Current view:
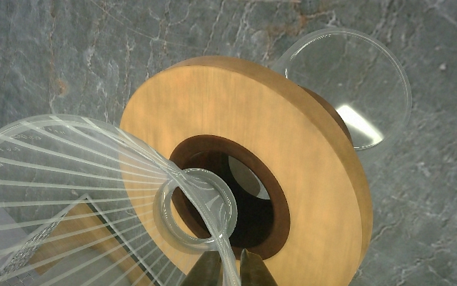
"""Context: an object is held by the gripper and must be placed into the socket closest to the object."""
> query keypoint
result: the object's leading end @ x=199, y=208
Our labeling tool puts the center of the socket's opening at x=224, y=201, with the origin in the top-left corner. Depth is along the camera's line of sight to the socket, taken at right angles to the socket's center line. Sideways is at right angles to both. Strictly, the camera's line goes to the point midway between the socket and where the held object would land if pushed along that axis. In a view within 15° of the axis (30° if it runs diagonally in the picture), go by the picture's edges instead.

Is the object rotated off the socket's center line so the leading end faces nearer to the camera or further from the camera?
Further
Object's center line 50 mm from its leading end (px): x=132, y=254
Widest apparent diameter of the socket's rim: 111 px
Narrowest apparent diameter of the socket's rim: 74 px
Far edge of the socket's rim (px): x=198, y=224
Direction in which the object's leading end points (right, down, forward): [0.37, -0.18, 0.91]
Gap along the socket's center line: 13.5 mm
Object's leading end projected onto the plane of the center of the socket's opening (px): x=217, y=191
